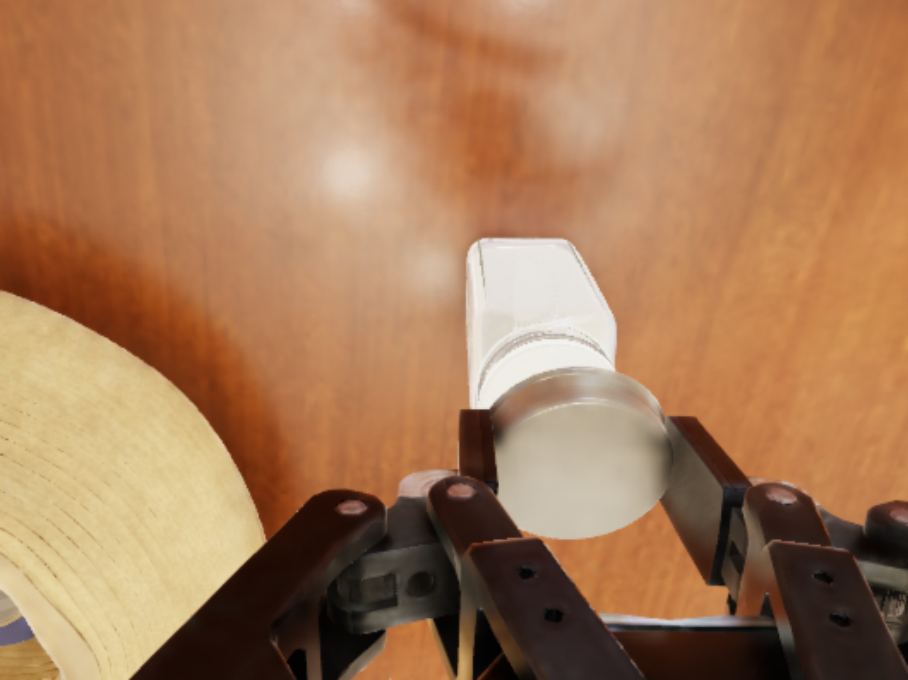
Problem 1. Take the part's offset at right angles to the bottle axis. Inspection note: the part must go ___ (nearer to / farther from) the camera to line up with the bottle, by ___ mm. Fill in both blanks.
Farther from, 4.3 mm
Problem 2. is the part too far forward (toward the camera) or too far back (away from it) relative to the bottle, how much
too far forward, 4.3 mm
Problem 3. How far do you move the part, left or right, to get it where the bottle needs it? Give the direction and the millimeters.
2.3 mm left
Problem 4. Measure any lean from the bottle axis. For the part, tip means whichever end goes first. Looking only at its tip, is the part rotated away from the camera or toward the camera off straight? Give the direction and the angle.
Toward the camera, 9°
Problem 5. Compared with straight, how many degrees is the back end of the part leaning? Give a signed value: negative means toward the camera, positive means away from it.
+9°
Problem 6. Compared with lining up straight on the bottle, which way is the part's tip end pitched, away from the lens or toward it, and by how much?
Toward the lens, 9°
